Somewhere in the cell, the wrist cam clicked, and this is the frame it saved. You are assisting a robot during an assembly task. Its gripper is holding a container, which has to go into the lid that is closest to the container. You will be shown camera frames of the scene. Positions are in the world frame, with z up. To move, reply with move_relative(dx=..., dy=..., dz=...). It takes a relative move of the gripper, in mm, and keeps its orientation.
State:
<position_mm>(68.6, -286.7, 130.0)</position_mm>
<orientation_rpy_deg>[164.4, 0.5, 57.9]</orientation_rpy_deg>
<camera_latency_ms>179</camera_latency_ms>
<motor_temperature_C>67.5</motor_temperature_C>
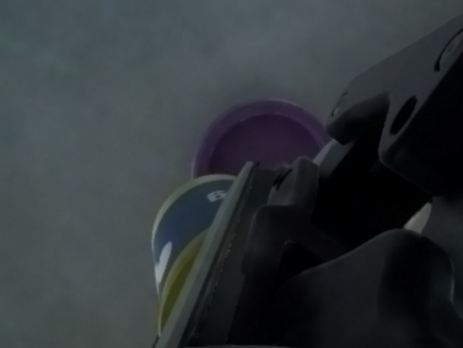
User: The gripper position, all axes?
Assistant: (68.6, -286.7, 130.0)
